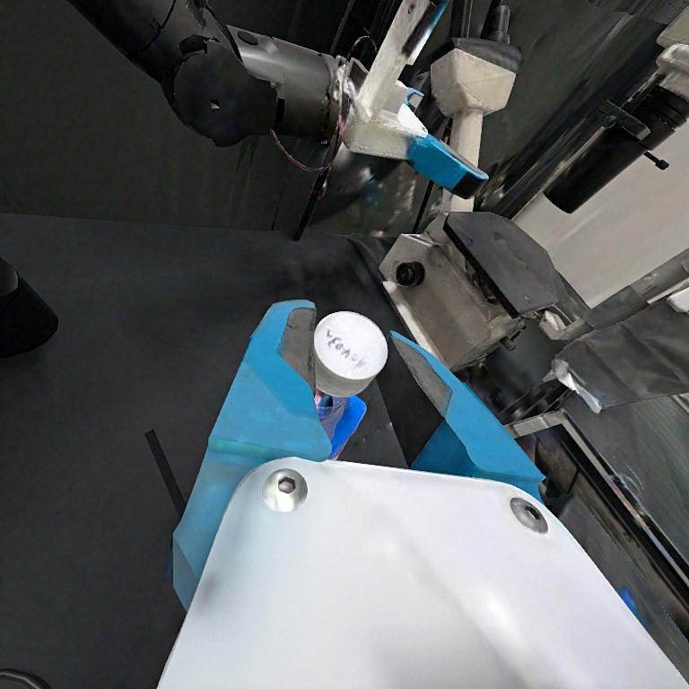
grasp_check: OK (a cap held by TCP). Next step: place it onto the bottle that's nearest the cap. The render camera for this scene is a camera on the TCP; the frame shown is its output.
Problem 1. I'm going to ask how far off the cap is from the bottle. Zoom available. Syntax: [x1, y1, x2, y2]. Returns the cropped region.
[250, 320, 390, 460]
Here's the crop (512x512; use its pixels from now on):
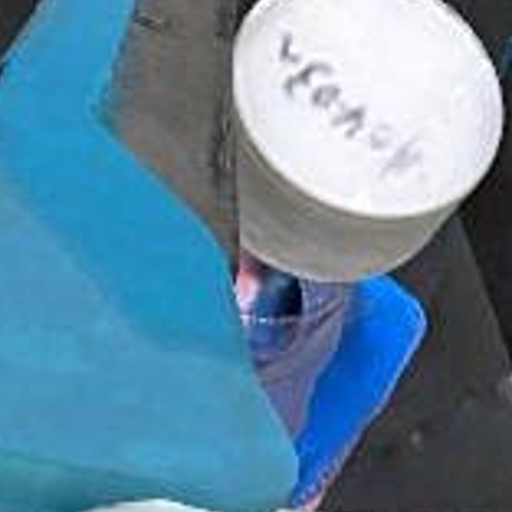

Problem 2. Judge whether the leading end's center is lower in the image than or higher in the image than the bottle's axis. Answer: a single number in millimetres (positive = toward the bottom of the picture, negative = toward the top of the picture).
-6

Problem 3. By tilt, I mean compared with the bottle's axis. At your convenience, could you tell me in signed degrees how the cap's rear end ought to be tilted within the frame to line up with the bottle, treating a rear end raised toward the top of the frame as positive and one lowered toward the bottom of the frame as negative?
+3°

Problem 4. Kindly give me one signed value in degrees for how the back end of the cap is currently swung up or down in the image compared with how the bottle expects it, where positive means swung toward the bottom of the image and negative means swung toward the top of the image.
+3°

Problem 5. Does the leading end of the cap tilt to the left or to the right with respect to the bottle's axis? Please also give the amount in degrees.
Right, 5°

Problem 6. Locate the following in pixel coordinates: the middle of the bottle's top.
[271, 226]

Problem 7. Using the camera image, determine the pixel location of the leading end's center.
[327, 155]

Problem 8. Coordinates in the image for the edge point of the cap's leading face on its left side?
[196, 136]

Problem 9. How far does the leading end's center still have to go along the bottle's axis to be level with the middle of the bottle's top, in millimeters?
16 mm

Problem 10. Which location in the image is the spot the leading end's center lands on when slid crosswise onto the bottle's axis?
[302, 186]

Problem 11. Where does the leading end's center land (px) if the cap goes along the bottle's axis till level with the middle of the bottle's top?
[295, 196]
